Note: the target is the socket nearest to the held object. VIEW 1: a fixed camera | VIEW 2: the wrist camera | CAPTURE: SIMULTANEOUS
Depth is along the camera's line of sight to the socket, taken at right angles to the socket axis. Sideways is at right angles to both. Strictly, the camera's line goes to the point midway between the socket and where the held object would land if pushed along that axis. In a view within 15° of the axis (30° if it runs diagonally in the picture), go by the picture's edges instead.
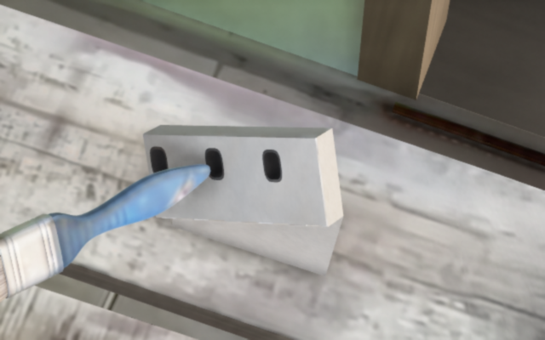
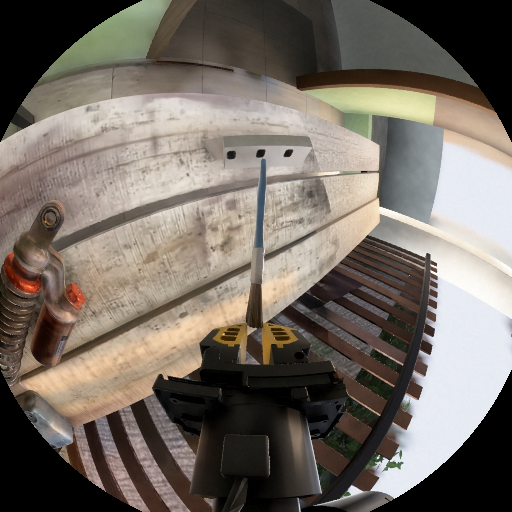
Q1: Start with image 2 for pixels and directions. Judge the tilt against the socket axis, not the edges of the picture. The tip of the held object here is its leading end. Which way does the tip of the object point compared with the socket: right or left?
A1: Right
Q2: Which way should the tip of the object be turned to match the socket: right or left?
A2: Left
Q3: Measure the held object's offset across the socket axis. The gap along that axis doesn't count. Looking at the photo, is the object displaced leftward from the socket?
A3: No
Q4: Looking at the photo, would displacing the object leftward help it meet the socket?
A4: Yes
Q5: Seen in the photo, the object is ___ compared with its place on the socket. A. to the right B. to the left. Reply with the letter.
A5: A
